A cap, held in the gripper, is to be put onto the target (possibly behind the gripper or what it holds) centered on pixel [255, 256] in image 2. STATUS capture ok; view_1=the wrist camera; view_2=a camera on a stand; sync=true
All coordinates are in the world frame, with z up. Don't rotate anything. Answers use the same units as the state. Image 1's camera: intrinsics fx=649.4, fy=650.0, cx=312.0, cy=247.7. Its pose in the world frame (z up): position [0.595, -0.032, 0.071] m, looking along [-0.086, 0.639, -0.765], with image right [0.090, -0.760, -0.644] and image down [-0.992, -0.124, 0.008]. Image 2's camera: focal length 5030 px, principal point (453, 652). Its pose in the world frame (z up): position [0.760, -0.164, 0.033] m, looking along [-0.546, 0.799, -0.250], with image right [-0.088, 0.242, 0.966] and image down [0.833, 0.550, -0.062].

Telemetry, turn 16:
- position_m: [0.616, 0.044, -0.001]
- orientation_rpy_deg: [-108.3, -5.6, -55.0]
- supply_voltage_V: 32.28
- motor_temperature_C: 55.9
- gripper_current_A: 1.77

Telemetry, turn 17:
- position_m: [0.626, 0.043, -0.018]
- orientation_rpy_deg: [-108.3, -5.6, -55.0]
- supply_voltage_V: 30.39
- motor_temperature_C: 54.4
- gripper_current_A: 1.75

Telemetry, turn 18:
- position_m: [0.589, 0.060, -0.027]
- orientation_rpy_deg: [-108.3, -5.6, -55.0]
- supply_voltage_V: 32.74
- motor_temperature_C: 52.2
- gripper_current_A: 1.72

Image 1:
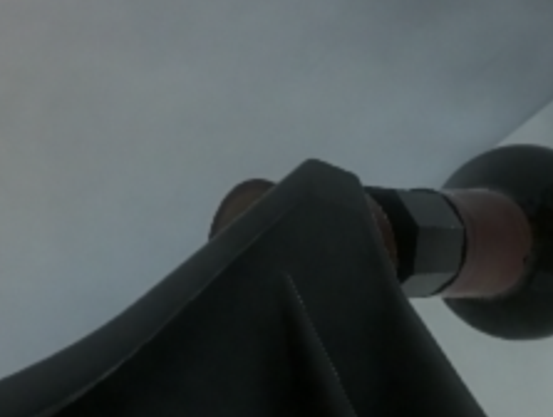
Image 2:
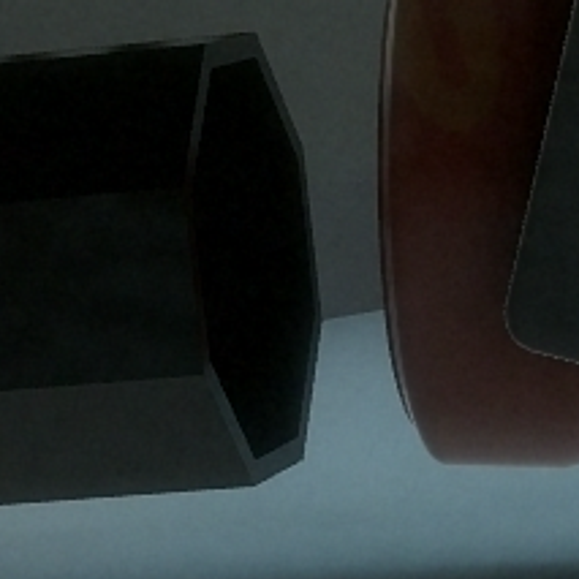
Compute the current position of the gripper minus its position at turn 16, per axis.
[-0.027, 0.016, -0.026]
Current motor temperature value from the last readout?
52.2 C
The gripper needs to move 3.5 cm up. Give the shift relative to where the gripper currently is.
[0.000, 0.000, 0.035]
